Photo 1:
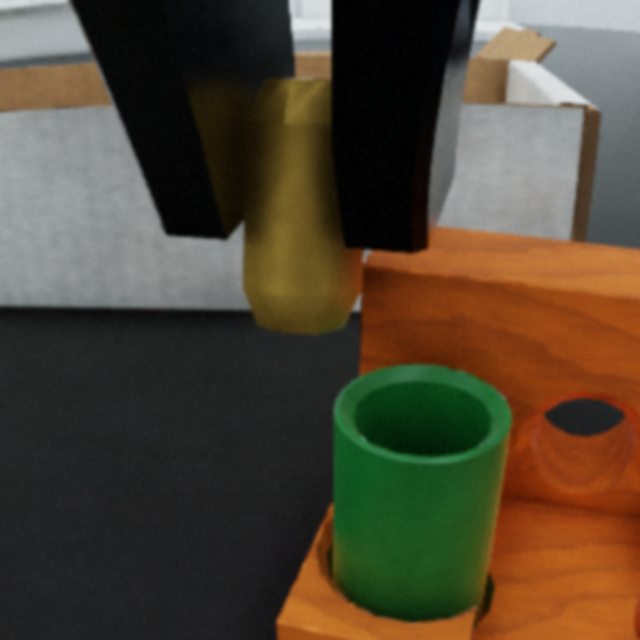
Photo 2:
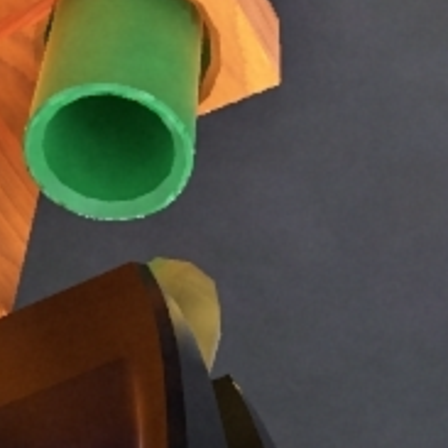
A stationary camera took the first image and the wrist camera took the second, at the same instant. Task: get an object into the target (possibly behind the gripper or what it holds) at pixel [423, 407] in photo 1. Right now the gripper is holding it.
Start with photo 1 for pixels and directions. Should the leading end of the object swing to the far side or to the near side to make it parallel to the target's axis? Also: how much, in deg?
13° to the far side
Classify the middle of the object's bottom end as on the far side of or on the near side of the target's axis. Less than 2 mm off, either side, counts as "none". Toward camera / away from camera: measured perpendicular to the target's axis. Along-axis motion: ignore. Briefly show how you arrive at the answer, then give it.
Photo 1: leading end at [299, 323], target at [423, 407]
Photo 2: leading end at [177, 284], target at [107, 156]
Let g be the gap along the axis, d the offset away from photo 1's camera, and s the offset to the right in photo 1
s ≈ -12.3 mm
In photo 1 it looks 7.1 mm out along the axis: 0.84 g + 0.54 d + 0.05 s = 7.1
In photo 2 it looks 9.3 mm across the axis (right is positive): -0.64 d - 0.77 s = 9.3
Solving: g = 9.0 mm, d = 0.3 mm
Answer: none
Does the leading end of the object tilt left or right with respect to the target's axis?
left
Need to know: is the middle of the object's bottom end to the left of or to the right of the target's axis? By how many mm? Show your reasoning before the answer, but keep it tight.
Leading end at [299, 323], target at [423, 407]
Gap along the axis ≈ 9.0 mm
Pushed straight in, it lands at [301, 403]
Its miss has a component of 122.5 px left
Scale that way ≈ 9.93 px/mm
Offset = 122.5 / 9.93 = 12.3 mm
Answer: 12.3 mm left
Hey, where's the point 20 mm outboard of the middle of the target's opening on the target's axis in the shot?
[434, 218]
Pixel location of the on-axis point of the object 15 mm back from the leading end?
[305, 166]
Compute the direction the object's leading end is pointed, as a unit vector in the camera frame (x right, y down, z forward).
[-0.03, 0.97, 0.24]
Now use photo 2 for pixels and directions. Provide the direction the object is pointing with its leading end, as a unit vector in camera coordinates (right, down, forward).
[0.24, -0.72, 0.65]
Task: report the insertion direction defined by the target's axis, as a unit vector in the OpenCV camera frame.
[0.05, -0.66, 0.75]
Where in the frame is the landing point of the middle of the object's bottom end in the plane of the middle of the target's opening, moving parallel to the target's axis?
[181, 228]
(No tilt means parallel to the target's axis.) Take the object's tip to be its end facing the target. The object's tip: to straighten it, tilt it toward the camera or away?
Away, by 8°.
